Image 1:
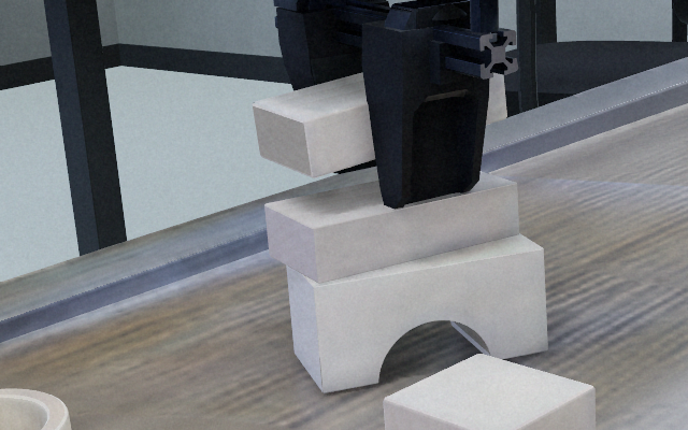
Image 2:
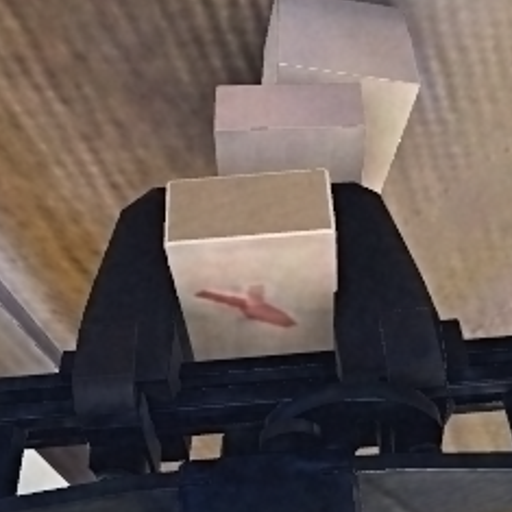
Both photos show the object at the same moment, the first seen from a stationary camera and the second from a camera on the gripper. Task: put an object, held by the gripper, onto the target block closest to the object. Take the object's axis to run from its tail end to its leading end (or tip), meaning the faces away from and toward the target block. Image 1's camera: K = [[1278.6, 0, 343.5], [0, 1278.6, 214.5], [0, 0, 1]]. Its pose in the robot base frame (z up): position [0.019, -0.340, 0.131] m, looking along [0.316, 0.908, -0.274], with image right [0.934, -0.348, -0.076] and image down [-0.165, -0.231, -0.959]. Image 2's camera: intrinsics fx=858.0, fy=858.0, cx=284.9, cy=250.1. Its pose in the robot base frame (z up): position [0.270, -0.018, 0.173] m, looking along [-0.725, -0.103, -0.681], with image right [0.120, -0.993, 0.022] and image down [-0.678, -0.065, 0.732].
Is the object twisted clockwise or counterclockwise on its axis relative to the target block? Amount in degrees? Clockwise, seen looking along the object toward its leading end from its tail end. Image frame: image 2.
counterclockwise, 3°
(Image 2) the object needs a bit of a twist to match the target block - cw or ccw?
cw
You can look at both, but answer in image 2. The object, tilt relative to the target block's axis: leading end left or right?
left
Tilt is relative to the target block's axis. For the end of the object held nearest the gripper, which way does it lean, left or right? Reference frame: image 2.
right
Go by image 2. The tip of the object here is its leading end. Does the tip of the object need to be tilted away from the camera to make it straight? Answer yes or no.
yes
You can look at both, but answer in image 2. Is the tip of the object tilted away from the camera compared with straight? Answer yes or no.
no
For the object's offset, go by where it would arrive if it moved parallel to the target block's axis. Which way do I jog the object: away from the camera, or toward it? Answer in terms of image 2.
away
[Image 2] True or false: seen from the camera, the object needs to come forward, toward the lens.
False
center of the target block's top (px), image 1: (391, 193)
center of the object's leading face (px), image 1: (384, 138)
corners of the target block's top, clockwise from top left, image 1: (262, 203), (457, 162), (519, 182), (313, 228)
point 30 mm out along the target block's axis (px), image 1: (383, 80)
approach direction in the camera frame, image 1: [0.08, 0.96, 0.27]
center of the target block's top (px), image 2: (291, 237)
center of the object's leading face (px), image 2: (261, 275)
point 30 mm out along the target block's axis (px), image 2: (295, 349)
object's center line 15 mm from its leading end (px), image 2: (264, 337)
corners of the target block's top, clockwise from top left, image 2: (211, 129), (368, 125), (353, 322), (230, 326)
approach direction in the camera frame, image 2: [-0.02, -0.73, 0.68]
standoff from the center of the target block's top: 1.32 cm
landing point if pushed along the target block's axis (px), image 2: (260, 229)
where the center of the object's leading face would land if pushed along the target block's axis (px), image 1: (388, 186)
